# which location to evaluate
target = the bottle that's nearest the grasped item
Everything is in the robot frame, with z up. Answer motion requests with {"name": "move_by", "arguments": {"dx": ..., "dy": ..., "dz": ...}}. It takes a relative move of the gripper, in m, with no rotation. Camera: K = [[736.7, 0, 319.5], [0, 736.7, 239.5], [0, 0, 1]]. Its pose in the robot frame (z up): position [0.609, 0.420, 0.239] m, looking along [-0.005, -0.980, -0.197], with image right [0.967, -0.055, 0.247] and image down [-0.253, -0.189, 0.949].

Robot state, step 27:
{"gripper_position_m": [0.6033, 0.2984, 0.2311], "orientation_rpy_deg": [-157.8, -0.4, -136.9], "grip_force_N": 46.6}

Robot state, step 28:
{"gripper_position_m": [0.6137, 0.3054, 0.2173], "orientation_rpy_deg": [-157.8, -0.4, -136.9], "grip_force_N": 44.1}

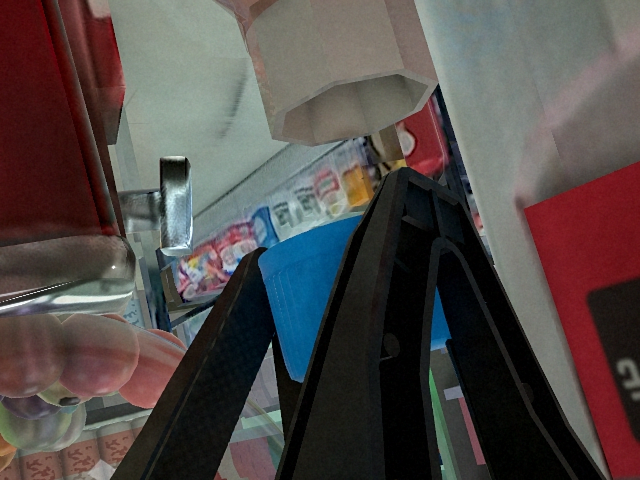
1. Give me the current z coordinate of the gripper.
0.2173
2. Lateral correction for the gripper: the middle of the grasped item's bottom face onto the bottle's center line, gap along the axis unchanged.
{"name": "move_by", "arguments": {"dx": 0.0041, "dy": 0.0122, "dz": 0.0000}}
